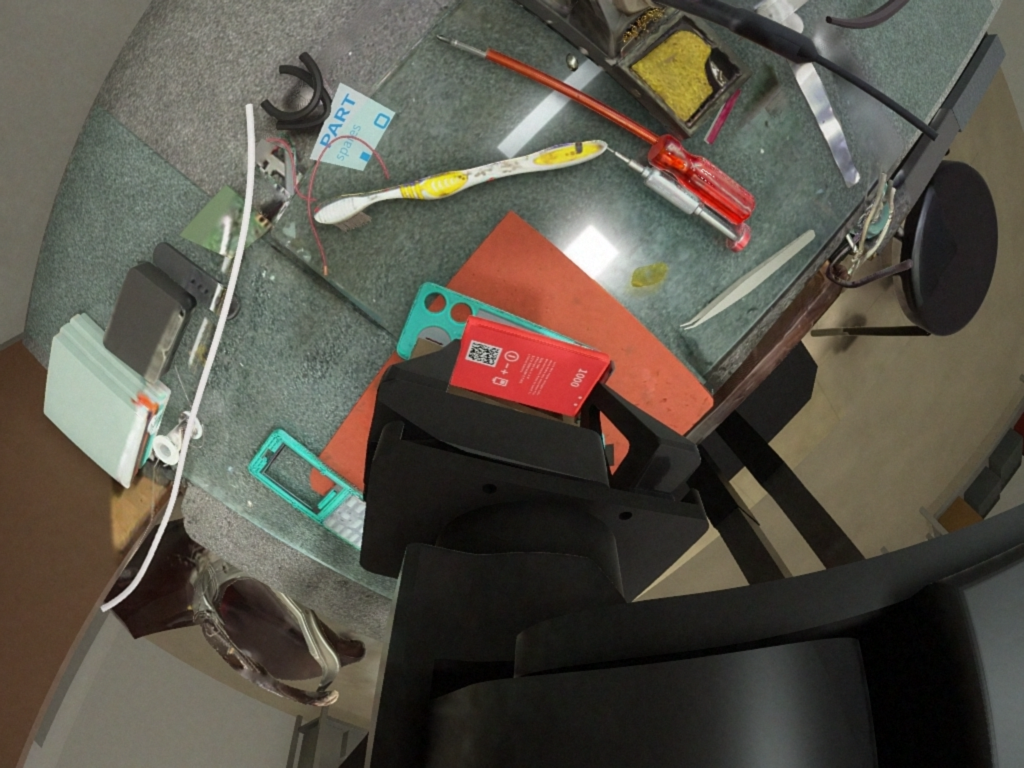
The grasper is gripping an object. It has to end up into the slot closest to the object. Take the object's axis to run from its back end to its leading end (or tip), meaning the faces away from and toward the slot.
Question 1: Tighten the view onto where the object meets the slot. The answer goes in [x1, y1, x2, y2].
[410, 260, 660, 510]
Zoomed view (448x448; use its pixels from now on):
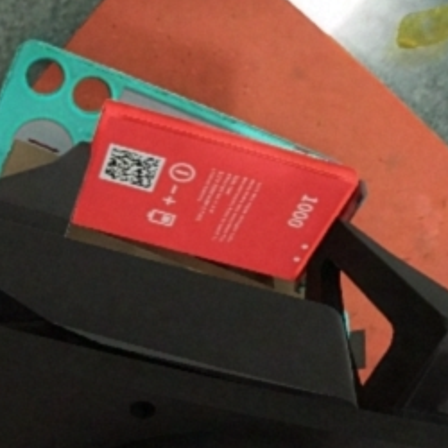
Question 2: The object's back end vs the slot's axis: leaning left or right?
Left
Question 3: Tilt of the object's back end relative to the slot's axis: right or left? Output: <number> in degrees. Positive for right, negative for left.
-4
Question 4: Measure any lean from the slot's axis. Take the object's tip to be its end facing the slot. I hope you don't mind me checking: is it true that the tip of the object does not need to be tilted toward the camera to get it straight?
No
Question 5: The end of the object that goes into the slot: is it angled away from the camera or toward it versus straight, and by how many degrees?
Away from the camera, 9°
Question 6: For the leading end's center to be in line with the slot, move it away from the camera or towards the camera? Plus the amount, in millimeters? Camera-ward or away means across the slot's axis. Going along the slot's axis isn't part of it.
7.3 mm away
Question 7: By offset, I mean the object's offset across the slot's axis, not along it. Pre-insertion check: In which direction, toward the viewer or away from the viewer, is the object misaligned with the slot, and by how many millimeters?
Toward the viewer, 7.3 mm
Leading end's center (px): [187, 251]
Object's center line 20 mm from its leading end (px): [211, 203]
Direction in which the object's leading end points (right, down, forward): [-0.30, 0.65, 0.70]
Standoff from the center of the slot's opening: 4.4 mm
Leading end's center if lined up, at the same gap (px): [172, 224]
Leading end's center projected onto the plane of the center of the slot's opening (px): [181, 261]
